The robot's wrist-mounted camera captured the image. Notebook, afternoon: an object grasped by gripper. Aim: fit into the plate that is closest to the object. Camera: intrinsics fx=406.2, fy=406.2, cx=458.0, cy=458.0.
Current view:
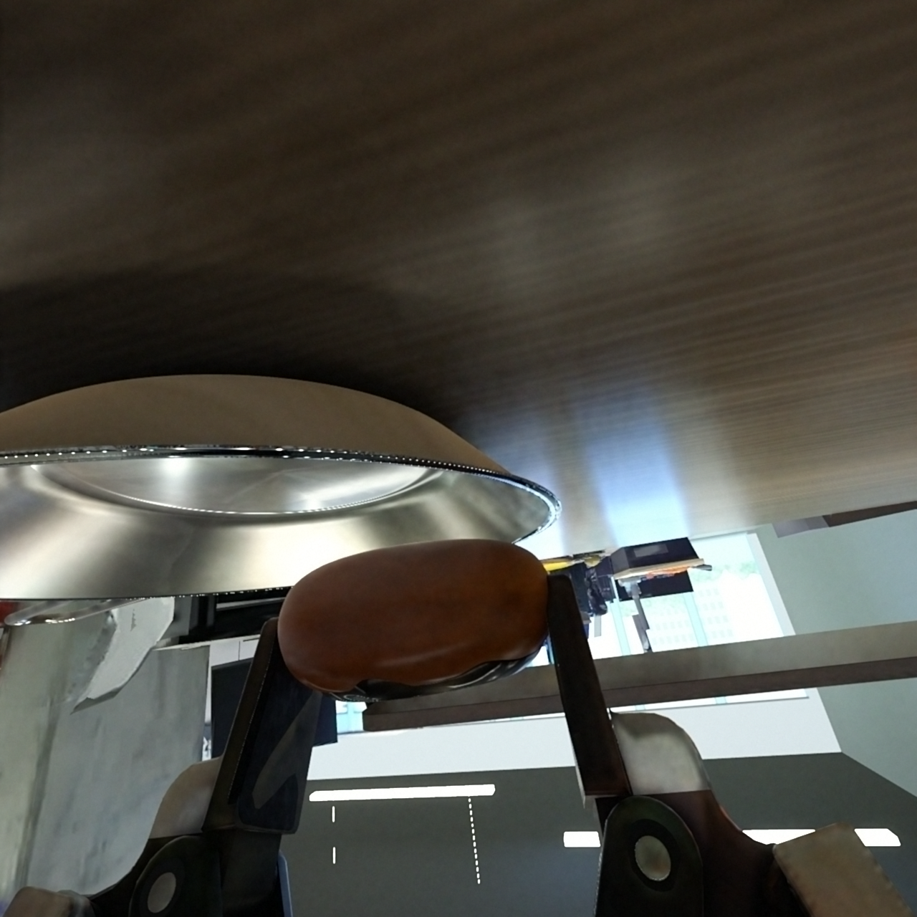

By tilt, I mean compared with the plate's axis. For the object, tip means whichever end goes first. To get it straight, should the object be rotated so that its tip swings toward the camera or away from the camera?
Toward the camera

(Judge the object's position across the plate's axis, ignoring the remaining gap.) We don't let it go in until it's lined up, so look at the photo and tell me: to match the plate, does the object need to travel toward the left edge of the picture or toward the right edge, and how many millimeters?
Toward the left edge, 34 mm
